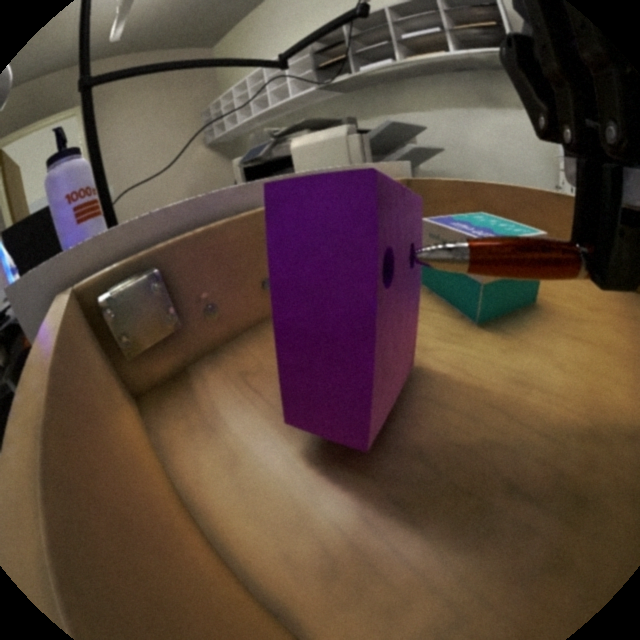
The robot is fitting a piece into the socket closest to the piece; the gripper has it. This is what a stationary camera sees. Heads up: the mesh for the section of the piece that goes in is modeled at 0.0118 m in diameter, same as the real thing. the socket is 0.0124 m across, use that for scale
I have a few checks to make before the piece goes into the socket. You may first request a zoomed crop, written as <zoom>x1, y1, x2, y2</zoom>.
<zoom>320, 130, 550, 360</zoom>
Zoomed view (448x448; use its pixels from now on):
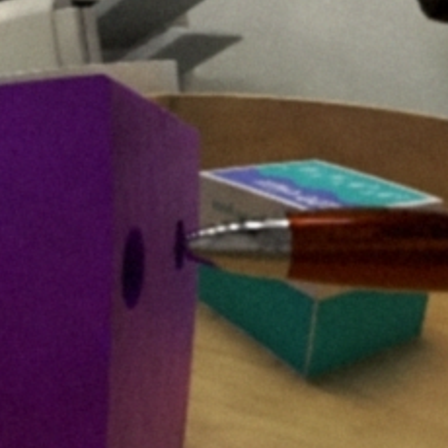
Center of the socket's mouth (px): [133, 268]
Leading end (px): [184, 246]
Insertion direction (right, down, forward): [-0.87, -0.14, 0.48]
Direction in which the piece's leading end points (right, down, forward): [-0.96, 0.00, 0.29]
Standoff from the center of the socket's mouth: 7.0 mm
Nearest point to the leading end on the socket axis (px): [180, 272]

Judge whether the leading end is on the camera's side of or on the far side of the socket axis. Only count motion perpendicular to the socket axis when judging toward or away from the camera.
Far side

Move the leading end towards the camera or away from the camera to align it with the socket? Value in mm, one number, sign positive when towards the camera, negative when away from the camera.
2.5

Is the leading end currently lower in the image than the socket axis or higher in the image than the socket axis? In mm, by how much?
Higher, 3.8 mm

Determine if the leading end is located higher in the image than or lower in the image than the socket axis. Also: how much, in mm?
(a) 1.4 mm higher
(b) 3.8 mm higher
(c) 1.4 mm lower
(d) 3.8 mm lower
b

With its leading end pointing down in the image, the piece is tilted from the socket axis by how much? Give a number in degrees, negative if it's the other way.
5

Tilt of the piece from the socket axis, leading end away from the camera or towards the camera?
Towards

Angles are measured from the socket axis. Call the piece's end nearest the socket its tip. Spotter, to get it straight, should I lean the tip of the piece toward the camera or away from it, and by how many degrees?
Away from the camera, 13°
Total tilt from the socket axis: 14°
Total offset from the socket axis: 4.6 mm
